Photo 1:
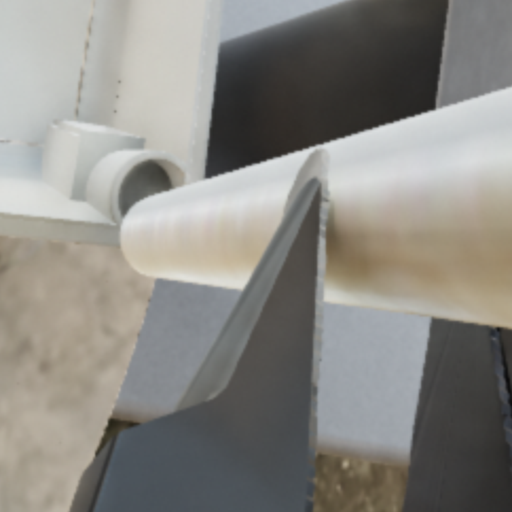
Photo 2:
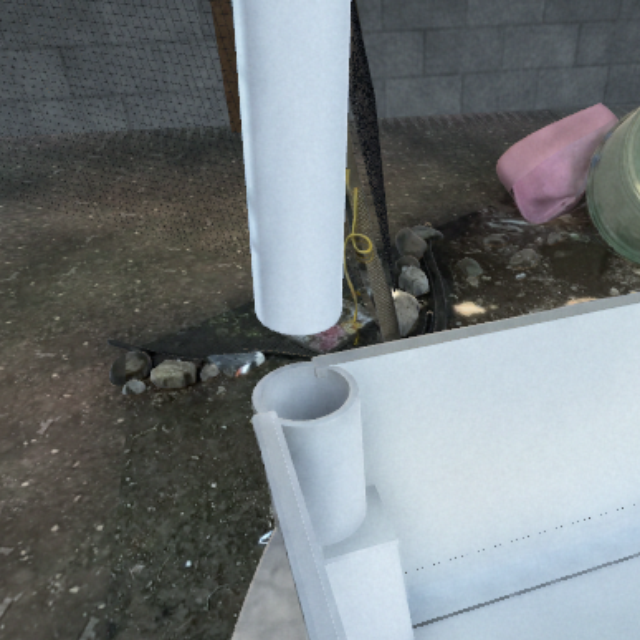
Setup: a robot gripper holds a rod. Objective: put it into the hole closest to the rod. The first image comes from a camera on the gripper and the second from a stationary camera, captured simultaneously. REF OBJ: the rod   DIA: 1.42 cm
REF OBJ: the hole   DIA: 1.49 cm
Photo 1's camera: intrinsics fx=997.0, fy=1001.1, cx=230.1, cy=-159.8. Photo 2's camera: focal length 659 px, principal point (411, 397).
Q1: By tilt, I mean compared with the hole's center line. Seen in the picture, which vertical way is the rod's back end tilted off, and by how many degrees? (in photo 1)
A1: Up, 5°
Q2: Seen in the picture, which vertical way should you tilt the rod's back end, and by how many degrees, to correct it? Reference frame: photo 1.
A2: Down, 5°
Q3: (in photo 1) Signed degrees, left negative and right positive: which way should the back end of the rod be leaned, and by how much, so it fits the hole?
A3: +4°
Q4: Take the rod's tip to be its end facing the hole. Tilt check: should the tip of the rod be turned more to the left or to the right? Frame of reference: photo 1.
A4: left
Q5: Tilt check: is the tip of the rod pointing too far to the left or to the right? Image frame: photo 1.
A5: right
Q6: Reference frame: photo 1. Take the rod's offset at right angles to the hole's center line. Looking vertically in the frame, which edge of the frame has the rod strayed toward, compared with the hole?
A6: The bottom edge
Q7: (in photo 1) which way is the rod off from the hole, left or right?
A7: left
